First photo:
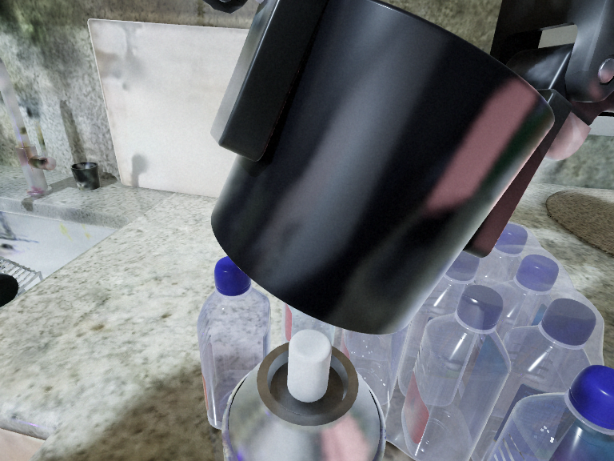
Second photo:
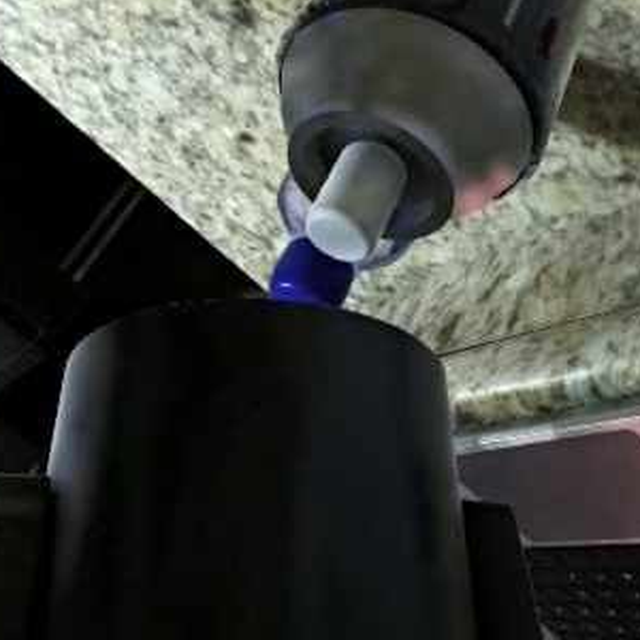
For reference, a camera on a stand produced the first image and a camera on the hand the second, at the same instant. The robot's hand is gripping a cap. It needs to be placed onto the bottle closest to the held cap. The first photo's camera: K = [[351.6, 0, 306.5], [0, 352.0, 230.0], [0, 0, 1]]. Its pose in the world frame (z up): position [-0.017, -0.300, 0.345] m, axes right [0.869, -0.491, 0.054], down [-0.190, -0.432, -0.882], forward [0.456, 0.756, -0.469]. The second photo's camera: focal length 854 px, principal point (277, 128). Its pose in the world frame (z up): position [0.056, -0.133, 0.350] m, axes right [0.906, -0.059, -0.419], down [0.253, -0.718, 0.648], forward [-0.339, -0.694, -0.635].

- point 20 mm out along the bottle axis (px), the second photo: (284, 341)
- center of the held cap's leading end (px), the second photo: (256, 388)
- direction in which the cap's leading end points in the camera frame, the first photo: [-0.45, 0.83, 0.33]
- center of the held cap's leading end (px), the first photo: (315, 255)
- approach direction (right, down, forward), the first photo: [-0.05, 0.88, 0.47]
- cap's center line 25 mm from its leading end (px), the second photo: (250, 591)
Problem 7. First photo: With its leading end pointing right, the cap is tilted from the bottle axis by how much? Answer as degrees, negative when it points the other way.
-23
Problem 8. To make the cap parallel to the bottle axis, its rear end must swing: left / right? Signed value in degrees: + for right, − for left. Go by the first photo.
-23
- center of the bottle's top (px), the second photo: (336, 239)
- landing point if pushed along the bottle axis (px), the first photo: (308, 342)
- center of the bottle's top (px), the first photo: (310, 342)
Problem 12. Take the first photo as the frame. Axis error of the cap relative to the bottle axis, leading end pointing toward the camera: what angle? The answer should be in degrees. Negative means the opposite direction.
+8
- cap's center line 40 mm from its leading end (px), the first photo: (406, 94)
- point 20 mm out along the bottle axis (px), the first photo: (315, 283)
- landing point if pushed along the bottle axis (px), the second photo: (334, 237)
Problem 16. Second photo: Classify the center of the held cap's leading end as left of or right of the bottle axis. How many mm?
left, 0.5 mm
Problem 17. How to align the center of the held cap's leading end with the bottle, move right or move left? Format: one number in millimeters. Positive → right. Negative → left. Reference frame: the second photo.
+0.5
